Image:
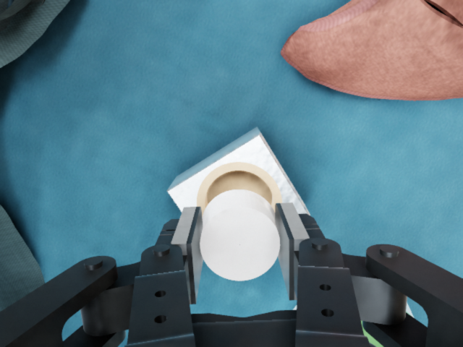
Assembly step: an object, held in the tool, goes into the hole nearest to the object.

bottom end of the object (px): (239, 226)
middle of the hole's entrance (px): (239, 204)
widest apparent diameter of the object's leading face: 77 px
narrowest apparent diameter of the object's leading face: 72 px
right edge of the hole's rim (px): (274, 205)
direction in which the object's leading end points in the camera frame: [0.01, -0.24, 0.97]
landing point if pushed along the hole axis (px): (239, 208)
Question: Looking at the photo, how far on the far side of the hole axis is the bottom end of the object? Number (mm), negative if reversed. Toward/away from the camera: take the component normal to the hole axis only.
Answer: 1.9
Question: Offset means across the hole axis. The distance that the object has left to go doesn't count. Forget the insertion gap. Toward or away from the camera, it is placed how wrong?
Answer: Too far away from the camera
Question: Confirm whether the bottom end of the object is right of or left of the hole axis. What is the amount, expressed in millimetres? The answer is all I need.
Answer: right, 0.3 mm
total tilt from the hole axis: 1°
